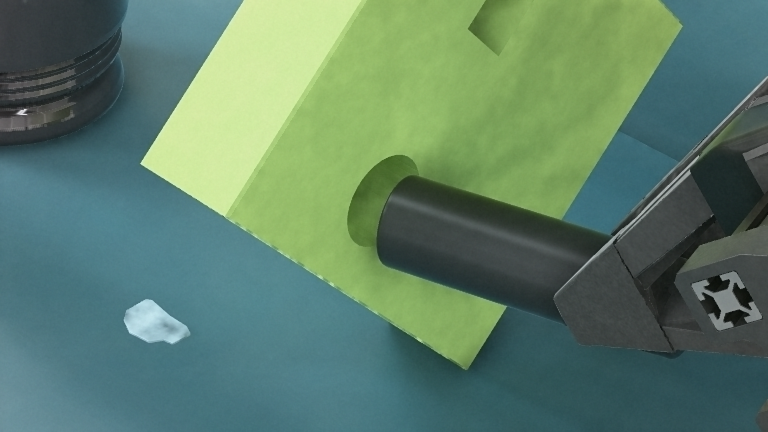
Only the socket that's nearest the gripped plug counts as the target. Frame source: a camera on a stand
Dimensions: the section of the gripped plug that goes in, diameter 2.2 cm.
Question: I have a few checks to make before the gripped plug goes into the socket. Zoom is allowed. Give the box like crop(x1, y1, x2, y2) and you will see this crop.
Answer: crop(320, 70, 640, 390)
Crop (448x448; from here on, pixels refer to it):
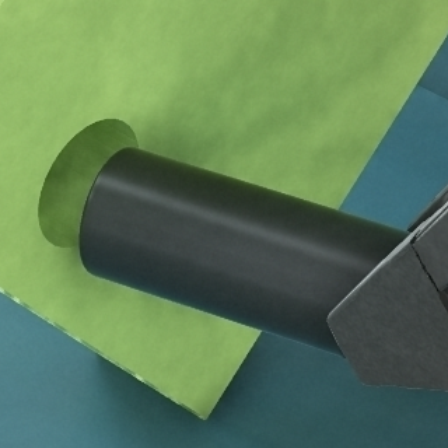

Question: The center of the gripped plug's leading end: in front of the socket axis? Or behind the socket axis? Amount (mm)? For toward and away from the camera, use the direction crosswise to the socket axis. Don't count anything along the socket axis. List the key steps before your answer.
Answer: Leading end at (109, 210), socket at (88, 183)
Gap along the axis ≈ 5.3 mm
Pushed straight in, it lands at (87, 196)
Its miss has a component of 5.0 px away from the viewer
Scale that way ≈ 3.5 px/mm
Offset = 5.0 / 3.5 = 1.4 mm
Final answer: 1.4 mm behind

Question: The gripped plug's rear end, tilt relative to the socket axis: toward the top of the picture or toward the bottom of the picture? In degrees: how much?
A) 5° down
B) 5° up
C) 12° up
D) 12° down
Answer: C

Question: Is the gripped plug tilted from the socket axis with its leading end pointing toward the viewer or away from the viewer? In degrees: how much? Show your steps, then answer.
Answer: If it were straight, the gripped plug would be seen about 56° from end-on
It's seen about 66° from end-on
Its rear end leans 66 - 56 = 10° away from the viewer, so its leading end points toward the viewer
Final answer: 10° toward
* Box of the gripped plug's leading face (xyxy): [76, 145, 142, 274]
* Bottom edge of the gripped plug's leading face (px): (87, 273)
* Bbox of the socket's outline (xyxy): [38, 118, 138, 247]
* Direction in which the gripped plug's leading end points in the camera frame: [-0.87, -0.28, 0.41]
